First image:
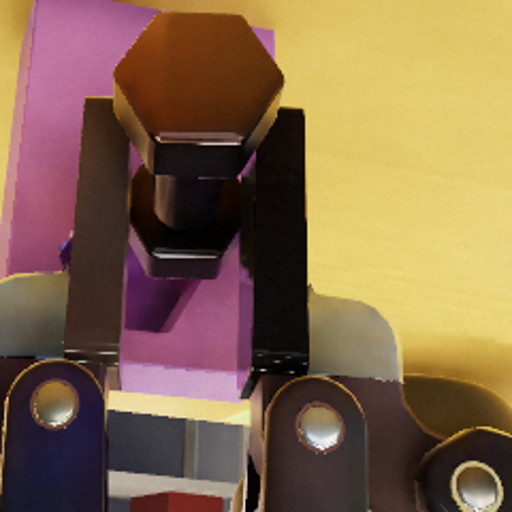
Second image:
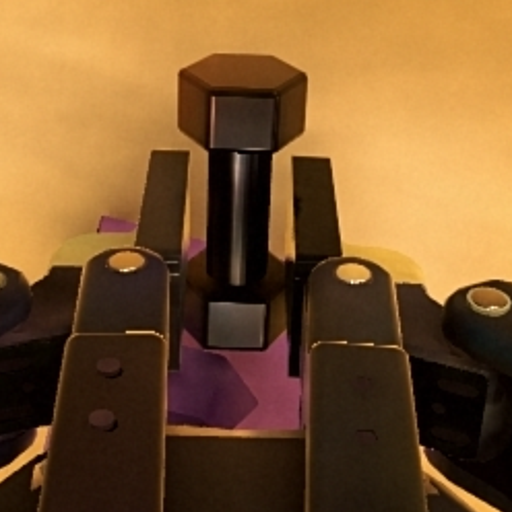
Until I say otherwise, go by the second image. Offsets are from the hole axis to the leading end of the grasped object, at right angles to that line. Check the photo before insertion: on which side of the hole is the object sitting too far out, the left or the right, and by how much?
The right, 4.6 mm

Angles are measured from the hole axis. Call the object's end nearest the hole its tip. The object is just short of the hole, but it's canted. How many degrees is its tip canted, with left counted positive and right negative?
-15°

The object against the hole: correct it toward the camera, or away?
toward the camera

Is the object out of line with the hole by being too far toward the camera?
No

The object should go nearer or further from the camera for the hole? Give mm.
Nearer, 2.8 mm.
